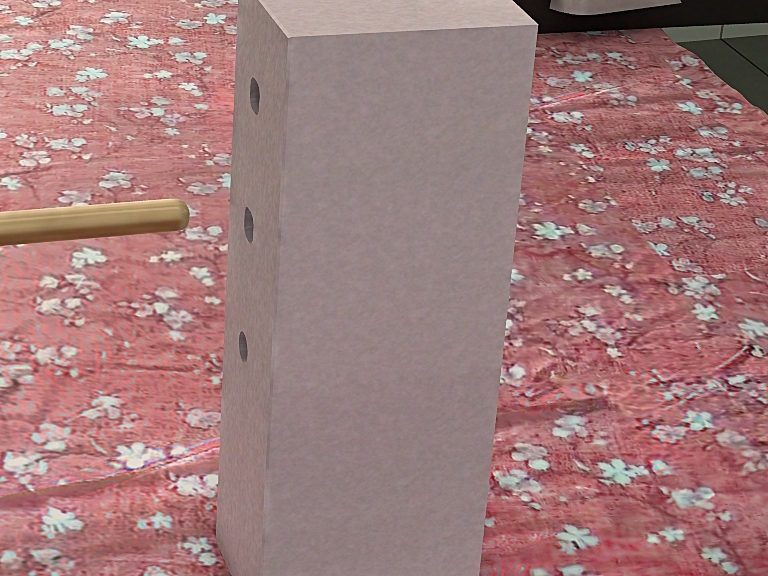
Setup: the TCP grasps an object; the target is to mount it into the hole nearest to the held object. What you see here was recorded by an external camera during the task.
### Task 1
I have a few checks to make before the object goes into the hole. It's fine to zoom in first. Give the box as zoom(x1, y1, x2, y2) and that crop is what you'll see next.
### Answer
zoom(30, 30, 310, 310)
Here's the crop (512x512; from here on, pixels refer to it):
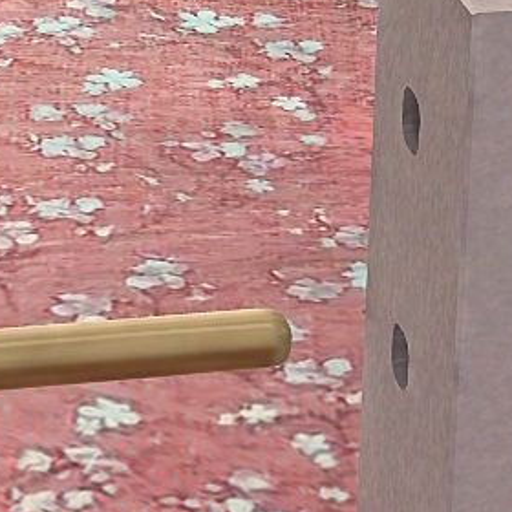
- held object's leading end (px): (289, 336)
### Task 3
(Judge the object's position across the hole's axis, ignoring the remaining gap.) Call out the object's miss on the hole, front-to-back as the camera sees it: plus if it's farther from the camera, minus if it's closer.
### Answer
-2.1 mm
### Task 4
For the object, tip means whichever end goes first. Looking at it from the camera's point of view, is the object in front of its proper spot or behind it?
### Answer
front
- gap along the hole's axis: 14.5 mm
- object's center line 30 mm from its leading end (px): (51, 355)
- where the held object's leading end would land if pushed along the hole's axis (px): (401, 327)
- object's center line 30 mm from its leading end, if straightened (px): (50, 354)
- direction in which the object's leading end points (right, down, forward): [0.94, -0.09, 0.33]
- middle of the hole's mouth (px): (400, 357)
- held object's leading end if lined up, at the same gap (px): (288, 366)
